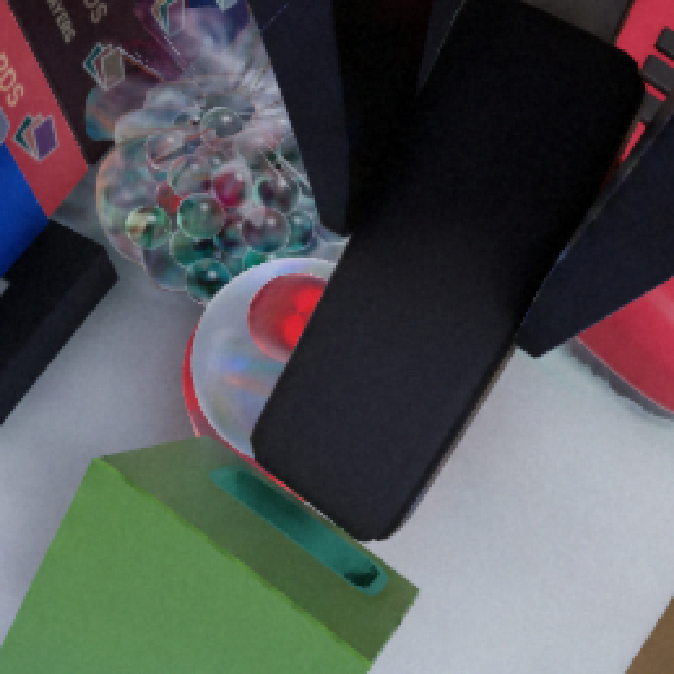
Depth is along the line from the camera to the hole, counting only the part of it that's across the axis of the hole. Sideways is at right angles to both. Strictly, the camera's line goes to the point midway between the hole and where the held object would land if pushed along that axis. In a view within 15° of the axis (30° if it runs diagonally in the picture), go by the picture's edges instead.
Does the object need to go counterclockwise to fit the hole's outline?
Yes
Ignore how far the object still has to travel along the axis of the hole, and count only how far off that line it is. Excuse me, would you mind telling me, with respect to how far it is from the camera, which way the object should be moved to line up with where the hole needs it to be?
Farther from the camera
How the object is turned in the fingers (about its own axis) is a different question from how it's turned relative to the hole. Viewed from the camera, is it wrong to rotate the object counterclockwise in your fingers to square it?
No
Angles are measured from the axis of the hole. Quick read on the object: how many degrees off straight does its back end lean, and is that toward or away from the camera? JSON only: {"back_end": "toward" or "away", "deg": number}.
{"back_end": "toward", "deg": 6.5}
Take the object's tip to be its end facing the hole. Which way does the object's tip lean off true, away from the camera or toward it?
Away
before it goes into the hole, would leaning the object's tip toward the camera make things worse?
no
